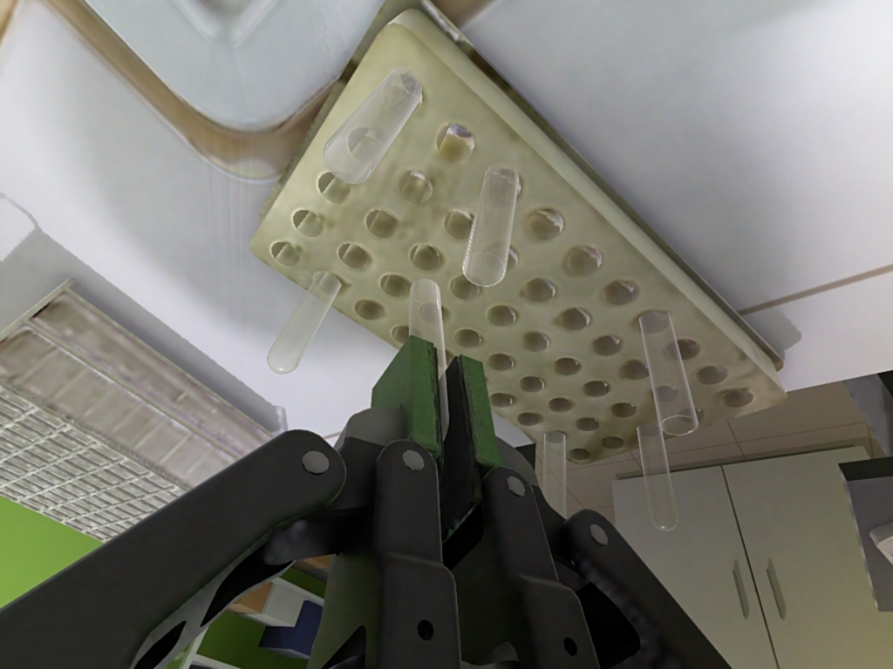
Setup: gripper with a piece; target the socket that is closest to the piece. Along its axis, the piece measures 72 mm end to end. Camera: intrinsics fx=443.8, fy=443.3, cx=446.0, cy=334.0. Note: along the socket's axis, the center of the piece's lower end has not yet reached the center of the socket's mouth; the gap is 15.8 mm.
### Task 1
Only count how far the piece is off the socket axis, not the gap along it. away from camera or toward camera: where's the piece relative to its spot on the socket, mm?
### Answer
away from camera, 2.9 mm
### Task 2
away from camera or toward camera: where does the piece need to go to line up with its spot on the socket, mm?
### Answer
toward camera, 2.9 mm
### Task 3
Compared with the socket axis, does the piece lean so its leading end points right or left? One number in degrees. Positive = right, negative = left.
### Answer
-10
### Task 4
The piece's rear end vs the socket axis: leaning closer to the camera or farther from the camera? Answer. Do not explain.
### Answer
Closer
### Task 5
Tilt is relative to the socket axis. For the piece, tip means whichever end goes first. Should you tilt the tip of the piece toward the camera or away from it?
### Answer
toward
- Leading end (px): (424, 291)
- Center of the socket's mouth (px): (424, 257)
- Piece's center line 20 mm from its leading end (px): (425, 321)
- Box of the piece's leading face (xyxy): [409, 278, 439, 303]
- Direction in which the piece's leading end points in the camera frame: [-0.06, -0.60, 0.80]
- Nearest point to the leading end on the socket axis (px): (415, 281)
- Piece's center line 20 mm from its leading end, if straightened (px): (412, 327)
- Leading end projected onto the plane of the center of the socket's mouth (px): (432, 266)
